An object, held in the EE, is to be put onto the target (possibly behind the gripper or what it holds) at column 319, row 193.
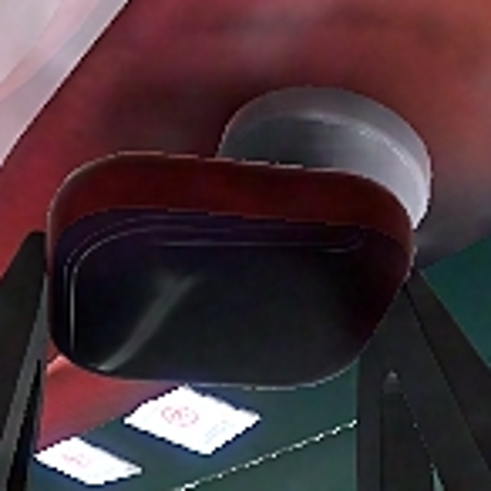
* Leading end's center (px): (219, 246)
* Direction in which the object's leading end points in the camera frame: [-0.04, -0.77, 0.64]
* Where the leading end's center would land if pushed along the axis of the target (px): (239, 180)
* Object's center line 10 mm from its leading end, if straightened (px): (200, 309)
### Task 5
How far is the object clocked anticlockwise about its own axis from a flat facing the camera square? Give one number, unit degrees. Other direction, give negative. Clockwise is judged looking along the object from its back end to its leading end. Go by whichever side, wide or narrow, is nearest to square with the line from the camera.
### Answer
-10
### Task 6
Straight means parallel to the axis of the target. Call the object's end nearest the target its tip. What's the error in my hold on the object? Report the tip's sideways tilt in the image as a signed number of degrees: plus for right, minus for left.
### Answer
-15°
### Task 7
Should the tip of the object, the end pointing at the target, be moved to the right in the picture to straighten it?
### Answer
Yes
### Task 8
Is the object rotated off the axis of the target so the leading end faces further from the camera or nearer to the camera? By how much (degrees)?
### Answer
Further, 3°
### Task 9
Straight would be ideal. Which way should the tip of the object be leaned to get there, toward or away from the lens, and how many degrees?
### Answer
Toward the lens, 3°
